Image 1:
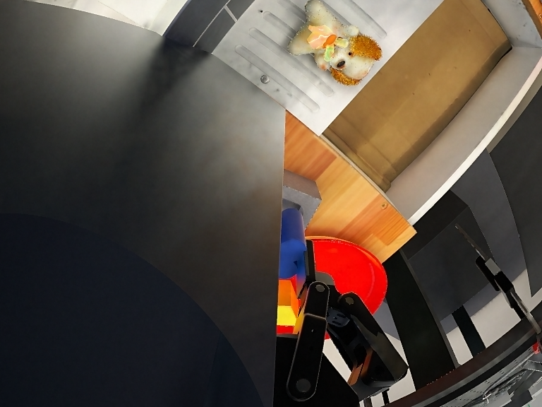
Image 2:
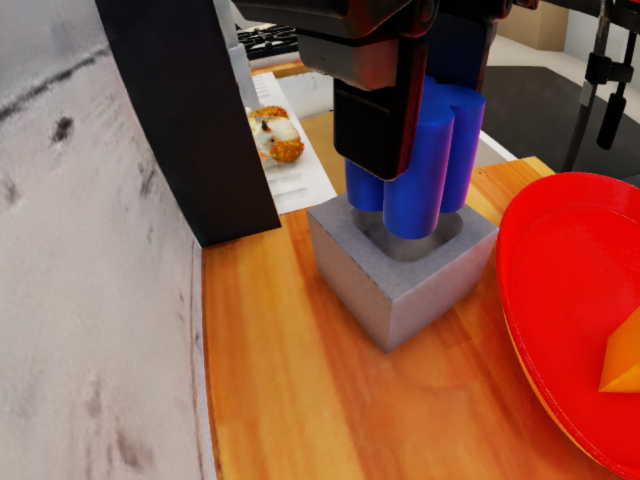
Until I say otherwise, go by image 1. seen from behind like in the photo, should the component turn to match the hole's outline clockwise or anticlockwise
clockwise

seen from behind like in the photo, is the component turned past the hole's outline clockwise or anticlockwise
anticlockwise
